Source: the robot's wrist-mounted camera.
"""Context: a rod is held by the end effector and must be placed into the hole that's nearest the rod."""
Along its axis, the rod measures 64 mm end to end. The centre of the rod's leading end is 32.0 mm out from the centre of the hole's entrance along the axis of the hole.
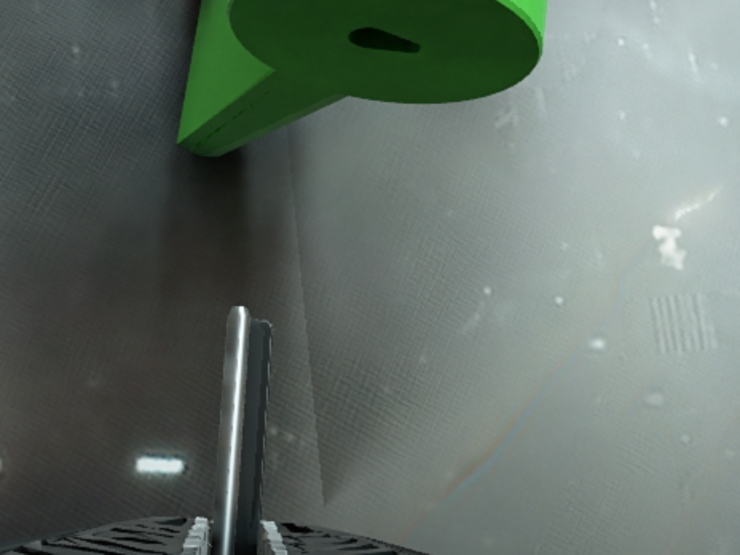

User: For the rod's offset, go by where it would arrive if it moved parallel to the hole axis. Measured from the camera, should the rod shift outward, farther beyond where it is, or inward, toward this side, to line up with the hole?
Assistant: Inward
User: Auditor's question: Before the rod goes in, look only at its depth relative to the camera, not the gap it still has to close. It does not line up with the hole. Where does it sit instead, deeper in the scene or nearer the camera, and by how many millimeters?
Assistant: Deeper in the scene, 2.3 mm
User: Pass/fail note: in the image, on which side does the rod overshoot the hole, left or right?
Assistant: Left
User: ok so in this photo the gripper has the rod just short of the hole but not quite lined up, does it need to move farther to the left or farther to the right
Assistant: farther to the right
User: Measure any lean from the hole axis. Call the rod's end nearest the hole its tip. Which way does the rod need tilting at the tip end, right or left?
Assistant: Right
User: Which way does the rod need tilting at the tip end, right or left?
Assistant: Right
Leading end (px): (251, 309)
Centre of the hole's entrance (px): (383, 43)
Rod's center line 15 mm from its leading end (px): (241, 448)
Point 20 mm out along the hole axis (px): (360, 212)
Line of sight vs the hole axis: 65 degrees
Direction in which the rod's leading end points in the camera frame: [0.05, -0.98, 0.21]
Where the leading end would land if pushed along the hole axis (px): (293, 37)
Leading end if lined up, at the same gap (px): (345, 319)
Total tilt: 5 degrees
